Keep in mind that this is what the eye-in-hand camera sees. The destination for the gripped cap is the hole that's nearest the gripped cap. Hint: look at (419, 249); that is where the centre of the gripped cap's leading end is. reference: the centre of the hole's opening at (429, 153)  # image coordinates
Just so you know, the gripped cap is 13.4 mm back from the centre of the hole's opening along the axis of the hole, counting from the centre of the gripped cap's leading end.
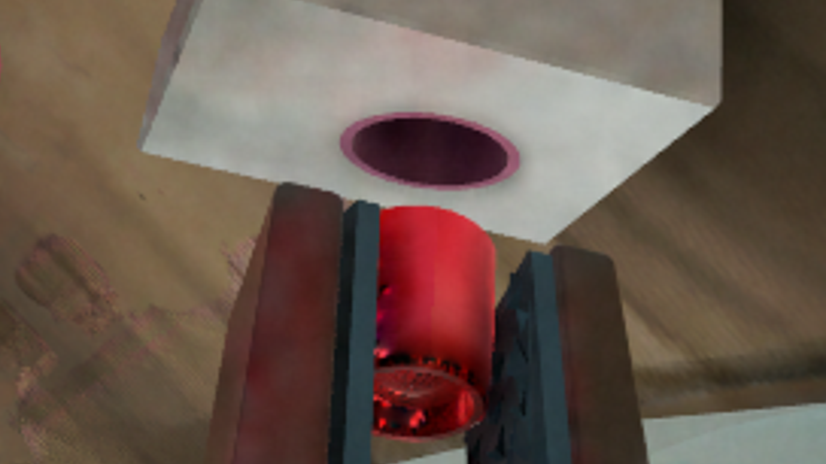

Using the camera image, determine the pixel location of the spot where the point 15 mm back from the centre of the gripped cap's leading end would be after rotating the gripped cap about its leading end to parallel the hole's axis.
(400, 407)
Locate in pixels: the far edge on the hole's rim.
(426, 184)
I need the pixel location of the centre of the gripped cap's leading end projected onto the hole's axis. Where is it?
(415, 276)
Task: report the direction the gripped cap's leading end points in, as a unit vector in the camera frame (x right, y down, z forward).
[0.05, -0.71, 0.70]
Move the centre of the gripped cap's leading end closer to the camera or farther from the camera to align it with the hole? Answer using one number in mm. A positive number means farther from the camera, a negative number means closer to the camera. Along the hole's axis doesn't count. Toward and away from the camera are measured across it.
7.4
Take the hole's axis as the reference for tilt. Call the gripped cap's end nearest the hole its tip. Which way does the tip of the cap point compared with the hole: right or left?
Left
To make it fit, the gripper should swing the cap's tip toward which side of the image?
Right
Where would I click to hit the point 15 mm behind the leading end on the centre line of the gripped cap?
(410, 391)
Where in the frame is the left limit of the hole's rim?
(351, 144)
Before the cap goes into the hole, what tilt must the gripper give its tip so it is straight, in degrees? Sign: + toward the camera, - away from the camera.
+14.9°
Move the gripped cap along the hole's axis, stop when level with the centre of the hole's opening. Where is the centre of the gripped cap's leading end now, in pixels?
(433, 122)
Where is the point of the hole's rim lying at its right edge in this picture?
(508, 162)
